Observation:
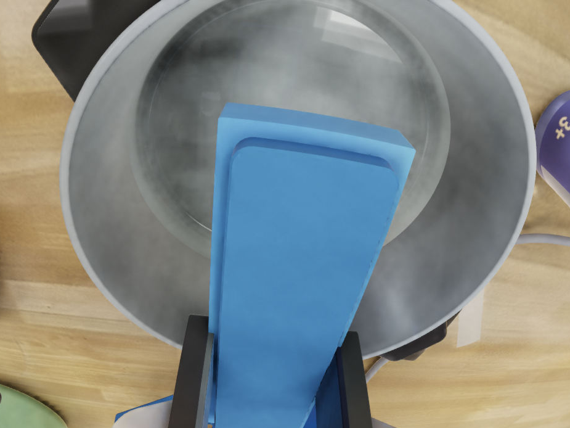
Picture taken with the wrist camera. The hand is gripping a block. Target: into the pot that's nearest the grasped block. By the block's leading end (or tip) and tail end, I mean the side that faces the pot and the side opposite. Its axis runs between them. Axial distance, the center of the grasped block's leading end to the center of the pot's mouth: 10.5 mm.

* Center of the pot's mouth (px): [313, 236]
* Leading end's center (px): [277, 306]
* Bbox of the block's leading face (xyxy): [210, 101, 400, 406]
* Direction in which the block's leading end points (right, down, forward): [0.05, -0.69, 0.72]
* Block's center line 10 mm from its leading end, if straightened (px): [279, 339]
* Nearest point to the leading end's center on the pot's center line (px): [319, 266]

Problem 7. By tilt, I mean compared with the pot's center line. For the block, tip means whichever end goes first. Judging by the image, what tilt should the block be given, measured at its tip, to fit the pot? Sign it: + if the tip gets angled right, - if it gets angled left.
-2.7°

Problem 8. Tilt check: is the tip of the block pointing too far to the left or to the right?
right

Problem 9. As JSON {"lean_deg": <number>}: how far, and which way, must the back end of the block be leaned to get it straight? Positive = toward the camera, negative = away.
{"lean_deg": -4.6}

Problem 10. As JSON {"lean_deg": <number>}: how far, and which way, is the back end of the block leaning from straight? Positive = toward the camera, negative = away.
{"lean_deg": 4.6}

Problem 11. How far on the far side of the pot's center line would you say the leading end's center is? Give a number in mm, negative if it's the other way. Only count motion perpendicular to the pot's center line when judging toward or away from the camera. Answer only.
11.7

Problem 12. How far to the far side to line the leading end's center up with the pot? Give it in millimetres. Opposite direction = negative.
-11.7
